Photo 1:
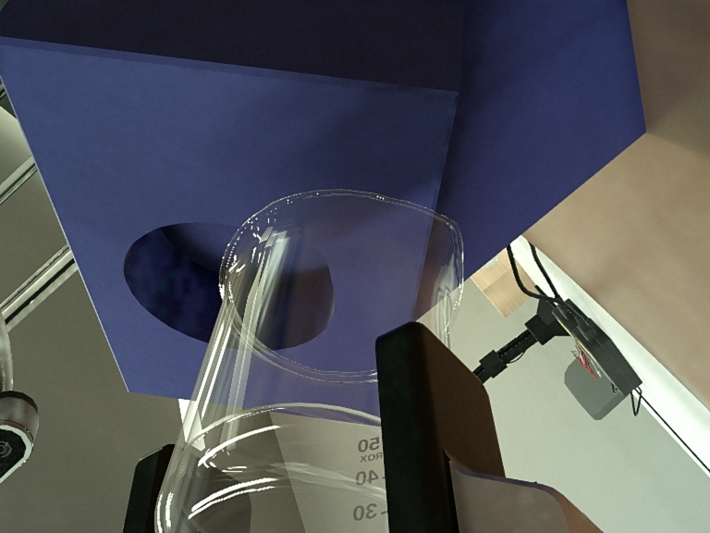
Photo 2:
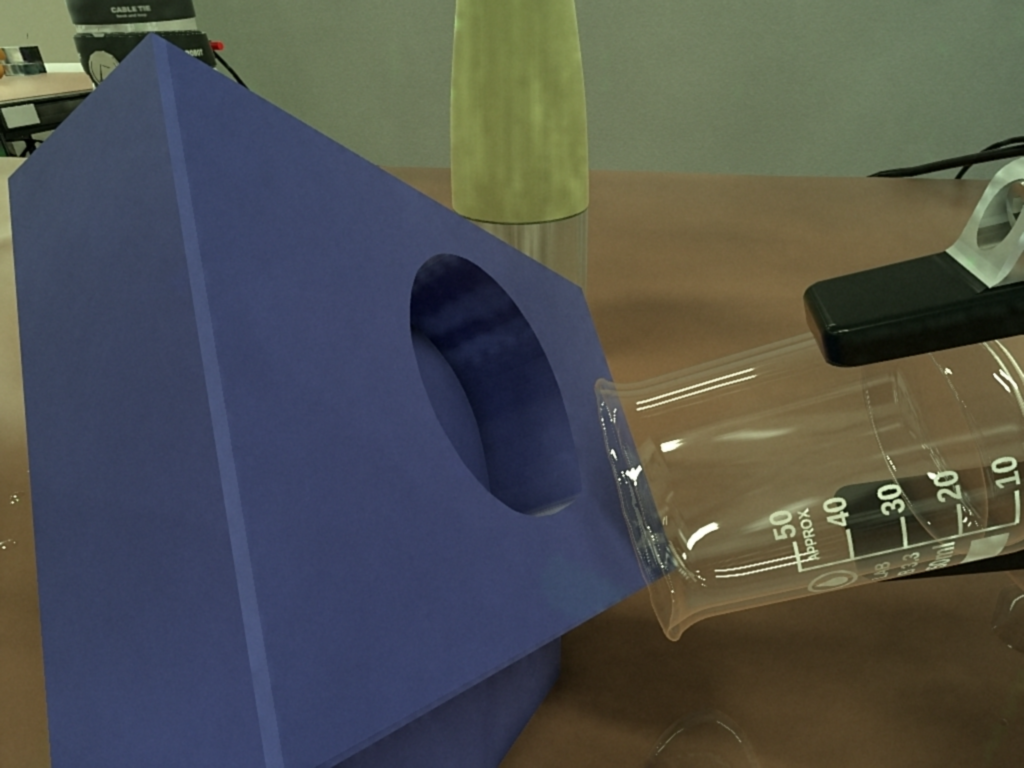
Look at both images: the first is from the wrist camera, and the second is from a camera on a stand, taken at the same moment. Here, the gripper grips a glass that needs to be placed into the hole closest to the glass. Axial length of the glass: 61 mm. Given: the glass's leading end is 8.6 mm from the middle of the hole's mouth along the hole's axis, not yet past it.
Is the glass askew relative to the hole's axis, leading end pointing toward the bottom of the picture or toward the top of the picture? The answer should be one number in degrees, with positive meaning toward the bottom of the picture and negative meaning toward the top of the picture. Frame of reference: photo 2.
-5
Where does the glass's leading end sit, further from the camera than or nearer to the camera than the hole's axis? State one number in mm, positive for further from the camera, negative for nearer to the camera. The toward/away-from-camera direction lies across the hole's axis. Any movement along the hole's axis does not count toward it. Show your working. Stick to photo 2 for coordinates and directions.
Photo 2: leading end at x=634, y=513, hole at x=508, y=390
Photo 1: leading end at x=348, y=287, hole at x=236, y=291
Let g be the gap along the axis, d the offset away from photo 2's camera, and s the offset downward in photo 2
s ≈ 29.0 mm
In photo 2 it looks 12.4 mm out along the axis: 0.9 g + 0.43 d - 0.06 s = 12.4
In photo 1 it looks -6.7 mm out along the axis: 0.83 g - 0.52 d - 0.21 s = -6.7
Solving: g = 8.6 mm, d = 14.9 mm
=> 14.9
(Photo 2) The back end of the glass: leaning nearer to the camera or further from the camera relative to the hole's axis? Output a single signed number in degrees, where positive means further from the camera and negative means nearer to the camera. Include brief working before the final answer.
If it were straight, the glass would be seen about 71° from end-on
It's seen about 86° from end-on
Its back end leans 86 - 71 = 15° further from the camera, so its leading end points nearer to the camera
=> 15
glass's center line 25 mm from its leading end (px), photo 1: x=338, y=376
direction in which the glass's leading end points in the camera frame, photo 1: [0.06, -0.59, 0.80]
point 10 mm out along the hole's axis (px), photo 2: x=556, y=369
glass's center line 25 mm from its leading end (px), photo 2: x=769, y=479
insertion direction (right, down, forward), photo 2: [-0.83, 0.36, 0.42]
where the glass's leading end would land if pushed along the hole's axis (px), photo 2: x=593, y=526
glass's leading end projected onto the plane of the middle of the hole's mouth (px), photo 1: x=353, y=254
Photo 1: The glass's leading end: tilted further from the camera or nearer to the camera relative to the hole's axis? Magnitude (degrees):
15° further
